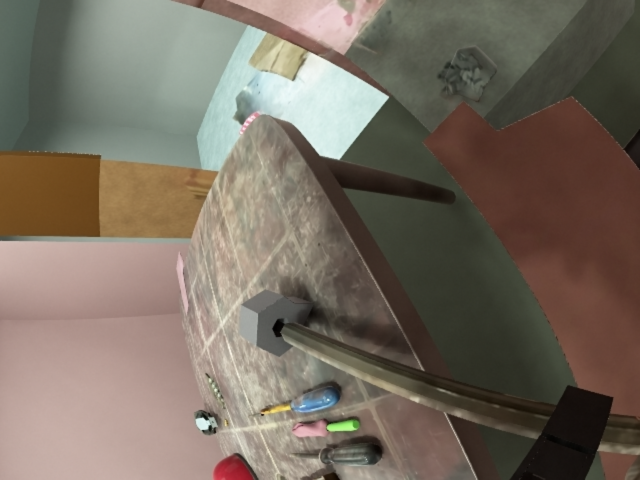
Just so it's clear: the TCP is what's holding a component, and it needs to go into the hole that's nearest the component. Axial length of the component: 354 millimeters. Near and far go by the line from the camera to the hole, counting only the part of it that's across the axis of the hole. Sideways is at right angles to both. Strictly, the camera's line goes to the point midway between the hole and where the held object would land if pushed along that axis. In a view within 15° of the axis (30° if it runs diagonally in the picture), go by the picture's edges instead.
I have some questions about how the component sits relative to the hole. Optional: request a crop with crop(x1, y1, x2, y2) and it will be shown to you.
crop(240, 280, 340, 380)
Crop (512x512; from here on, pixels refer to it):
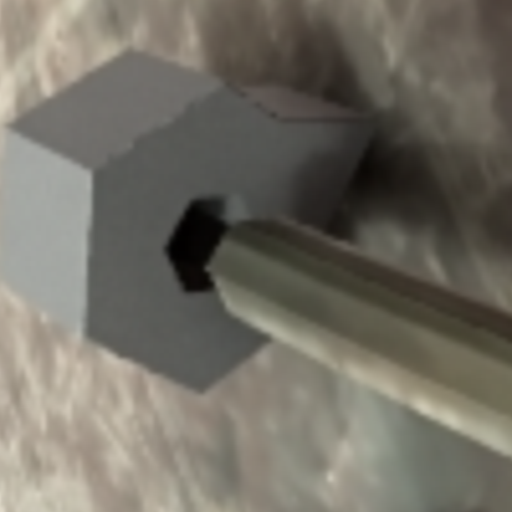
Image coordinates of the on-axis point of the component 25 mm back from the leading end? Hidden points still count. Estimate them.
(327, 298)
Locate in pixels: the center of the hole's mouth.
(212, 244)
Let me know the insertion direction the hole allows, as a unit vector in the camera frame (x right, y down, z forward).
[-0.66, -0.04, 0.75]
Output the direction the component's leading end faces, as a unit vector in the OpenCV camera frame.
[-0.67, -0.04, 0.74]
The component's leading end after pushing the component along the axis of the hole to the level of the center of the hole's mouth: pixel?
(219, 245)
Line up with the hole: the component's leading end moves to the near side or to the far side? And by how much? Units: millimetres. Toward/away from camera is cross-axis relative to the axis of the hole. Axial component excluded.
1.7 mm to the near side
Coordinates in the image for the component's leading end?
(248, 260)
